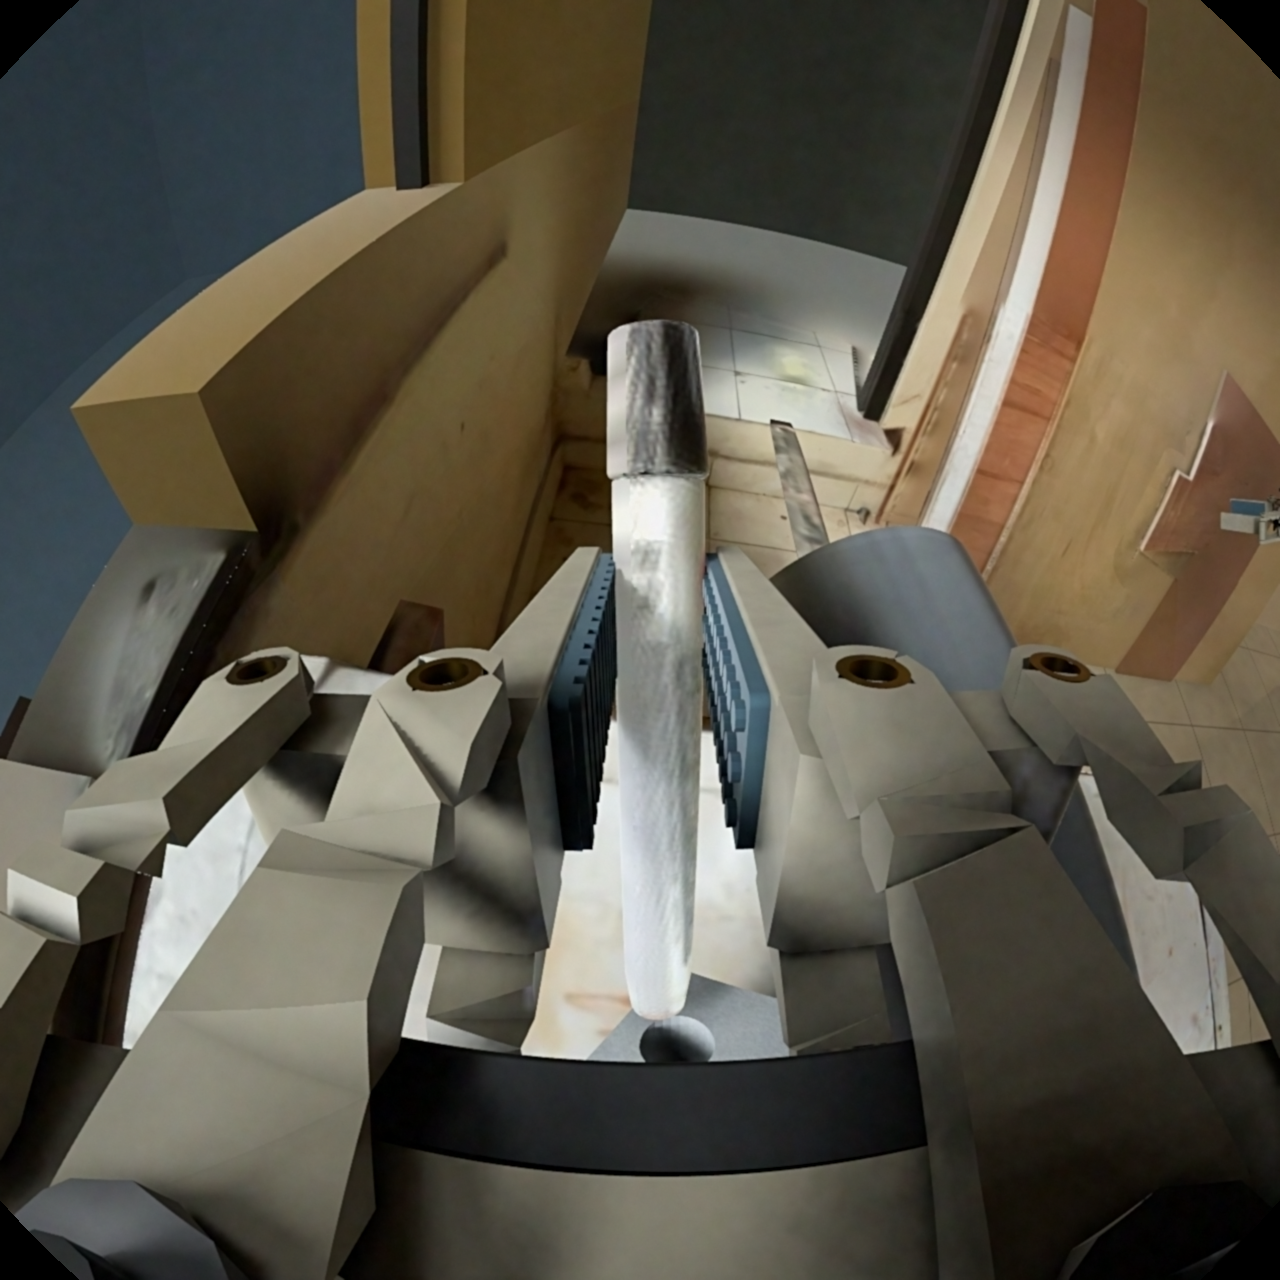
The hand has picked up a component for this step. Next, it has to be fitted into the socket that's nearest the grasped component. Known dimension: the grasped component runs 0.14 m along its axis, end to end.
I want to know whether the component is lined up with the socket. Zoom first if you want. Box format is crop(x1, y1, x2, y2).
crop(490, 860, 810, 1180)
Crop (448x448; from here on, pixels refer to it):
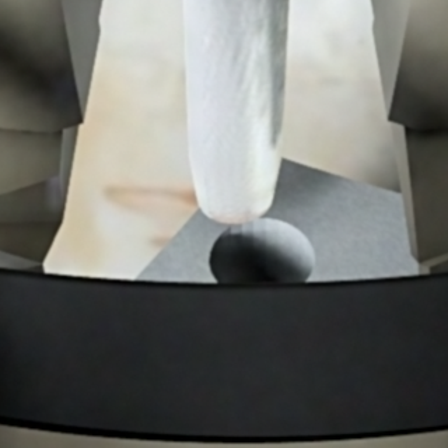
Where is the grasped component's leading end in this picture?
(233, 199)
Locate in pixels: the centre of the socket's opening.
(260, 256)
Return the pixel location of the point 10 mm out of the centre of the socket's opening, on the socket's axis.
(260, 219)
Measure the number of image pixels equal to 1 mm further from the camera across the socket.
4.3
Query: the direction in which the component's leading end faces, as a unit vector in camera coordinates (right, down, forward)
[0.01, 0.98, 0.21]
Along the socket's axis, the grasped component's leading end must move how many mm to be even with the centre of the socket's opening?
8 mm
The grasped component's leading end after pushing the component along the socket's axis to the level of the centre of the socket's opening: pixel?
(234, 228)
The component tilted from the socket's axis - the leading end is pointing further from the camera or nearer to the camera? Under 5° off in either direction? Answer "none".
none
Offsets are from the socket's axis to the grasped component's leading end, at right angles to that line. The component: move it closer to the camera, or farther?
Closer
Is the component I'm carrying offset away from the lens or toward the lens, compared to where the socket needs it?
It's offset away from the lens.
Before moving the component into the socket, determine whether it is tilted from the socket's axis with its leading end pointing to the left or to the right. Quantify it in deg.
left, 1°
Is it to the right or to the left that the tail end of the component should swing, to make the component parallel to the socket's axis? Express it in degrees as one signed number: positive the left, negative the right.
+1
